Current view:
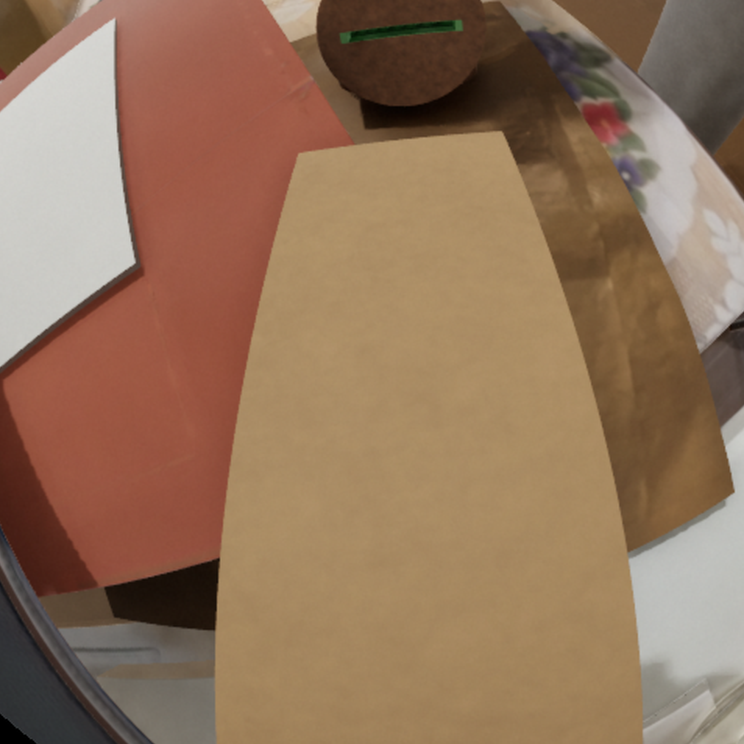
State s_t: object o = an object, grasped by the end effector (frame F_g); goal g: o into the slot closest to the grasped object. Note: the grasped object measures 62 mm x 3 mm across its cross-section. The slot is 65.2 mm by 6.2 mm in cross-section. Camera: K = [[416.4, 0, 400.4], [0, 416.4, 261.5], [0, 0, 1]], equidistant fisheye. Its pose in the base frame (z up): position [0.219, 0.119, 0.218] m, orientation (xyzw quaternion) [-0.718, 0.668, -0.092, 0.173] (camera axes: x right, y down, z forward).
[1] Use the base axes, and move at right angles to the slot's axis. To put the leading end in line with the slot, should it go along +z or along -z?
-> +z
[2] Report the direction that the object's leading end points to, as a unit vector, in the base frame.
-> [0.93, 0.14, -0.34]
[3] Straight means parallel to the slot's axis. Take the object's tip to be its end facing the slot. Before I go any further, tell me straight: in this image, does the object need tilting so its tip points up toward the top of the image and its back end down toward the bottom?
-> No
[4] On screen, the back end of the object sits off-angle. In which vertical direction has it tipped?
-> Down
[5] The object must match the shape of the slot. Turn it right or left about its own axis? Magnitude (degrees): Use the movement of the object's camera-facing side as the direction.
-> 0°
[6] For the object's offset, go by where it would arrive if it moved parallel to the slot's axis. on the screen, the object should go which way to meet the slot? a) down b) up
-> b
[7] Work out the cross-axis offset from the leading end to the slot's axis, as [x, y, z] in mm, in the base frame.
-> [2.0, 0.1, 4.4]
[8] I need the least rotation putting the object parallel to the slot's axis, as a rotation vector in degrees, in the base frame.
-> [-1, 4, -1]
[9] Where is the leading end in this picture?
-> [399, 143]
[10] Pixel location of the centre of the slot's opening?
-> [400, 30]
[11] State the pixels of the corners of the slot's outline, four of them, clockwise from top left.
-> [346, 32], [454, 20], [455, 30], [348, 42]
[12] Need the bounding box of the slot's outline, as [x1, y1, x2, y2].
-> [346, 20, 455, 42]
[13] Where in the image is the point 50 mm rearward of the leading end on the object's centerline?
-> [405, 271]
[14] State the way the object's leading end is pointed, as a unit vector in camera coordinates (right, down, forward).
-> [-0.03, -0.74, 0.67]
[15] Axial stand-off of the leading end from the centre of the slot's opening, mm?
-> Hard to tell when looking along the axis: roughly 137 to 165 mm. A side view would help.
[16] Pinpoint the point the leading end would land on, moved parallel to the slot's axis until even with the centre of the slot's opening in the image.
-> [401, 37]
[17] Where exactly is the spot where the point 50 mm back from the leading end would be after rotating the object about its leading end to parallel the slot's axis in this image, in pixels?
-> [397, 258]
